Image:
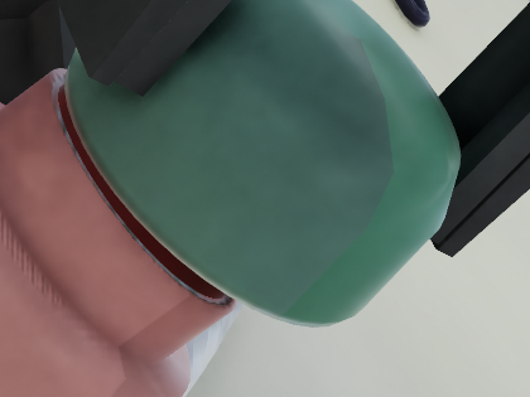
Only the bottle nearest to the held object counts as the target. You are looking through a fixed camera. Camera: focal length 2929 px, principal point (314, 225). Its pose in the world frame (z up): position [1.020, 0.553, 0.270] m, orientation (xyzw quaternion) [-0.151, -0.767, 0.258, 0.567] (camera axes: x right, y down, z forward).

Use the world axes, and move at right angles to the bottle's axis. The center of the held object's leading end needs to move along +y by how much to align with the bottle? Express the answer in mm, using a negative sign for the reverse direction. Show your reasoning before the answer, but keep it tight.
Move toward the bottom of the picture ≈ -6.8 mm, along [-0.27, 0.96, 0.00]
Move to the far side ≈ -6.3 mm, along [-0.96, -0.27, 0.00]
y: -6.8 × 0.96 + -6.3 × -0.27 = -4.8 mm
Answer: -4.8
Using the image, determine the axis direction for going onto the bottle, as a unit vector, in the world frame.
[0.00, 0.00, -1.00]
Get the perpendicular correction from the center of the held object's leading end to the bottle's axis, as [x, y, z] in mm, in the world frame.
[7.9, -4.9, 0.0]
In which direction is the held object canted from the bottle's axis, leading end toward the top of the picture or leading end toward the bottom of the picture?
Down
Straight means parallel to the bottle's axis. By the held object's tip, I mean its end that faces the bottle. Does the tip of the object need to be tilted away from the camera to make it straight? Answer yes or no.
no
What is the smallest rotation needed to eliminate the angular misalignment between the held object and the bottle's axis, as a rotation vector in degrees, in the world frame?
[-6, -12, 0]
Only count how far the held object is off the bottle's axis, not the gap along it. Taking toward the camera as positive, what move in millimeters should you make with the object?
6.3 mm
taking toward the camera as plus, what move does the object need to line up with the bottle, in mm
+6.3 mm
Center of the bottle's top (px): (145, 189)
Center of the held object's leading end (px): (214, 184)
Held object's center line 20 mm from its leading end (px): (284, 114)
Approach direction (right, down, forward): [-0.79, 0.57, 0.22]
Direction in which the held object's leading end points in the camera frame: [-0.66, 0.64, 0.39]
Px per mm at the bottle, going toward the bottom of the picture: 5.4
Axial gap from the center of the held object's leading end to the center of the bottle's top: 9.7 mm
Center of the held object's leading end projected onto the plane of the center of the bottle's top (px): (173, 213)
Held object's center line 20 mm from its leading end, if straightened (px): (298, 123)
